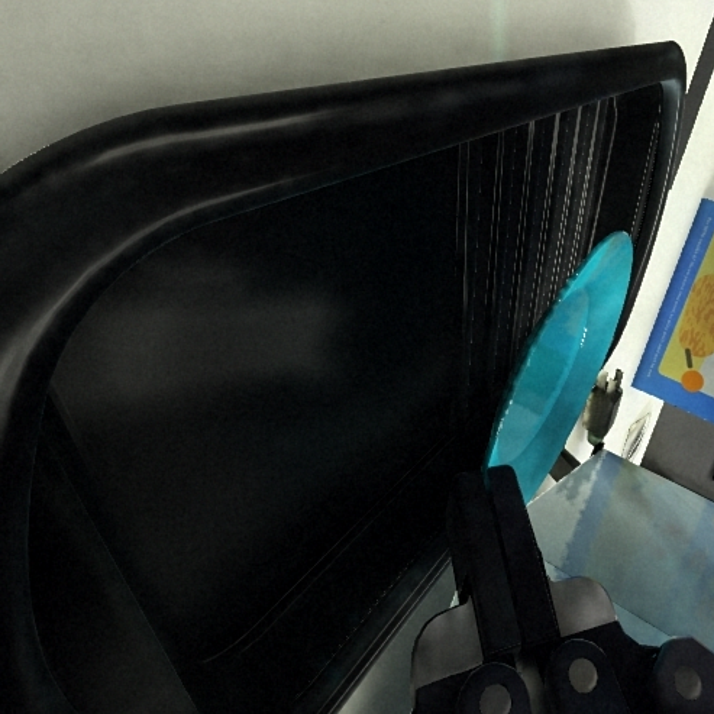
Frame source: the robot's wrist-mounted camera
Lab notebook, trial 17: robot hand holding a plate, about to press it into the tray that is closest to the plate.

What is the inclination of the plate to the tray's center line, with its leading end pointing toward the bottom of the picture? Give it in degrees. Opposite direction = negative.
-1
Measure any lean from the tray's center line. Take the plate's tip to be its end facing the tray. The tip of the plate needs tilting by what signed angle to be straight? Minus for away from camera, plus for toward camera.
-4°
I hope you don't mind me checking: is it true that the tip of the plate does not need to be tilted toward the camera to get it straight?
Yes
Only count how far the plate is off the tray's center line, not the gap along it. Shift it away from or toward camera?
Toward
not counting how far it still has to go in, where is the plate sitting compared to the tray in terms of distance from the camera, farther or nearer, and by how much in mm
farther, 6.6 mm
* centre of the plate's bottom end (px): (541, 372)
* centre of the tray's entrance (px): (532, 332)
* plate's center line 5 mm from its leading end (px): (555, 378)
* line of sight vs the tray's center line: 69°
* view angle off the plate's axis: 76°
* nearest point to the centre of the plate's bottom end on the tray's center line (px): (548, 338)
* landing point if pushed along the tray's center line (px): (526, 365)
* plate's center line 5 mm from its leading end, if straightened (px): (555, 378)
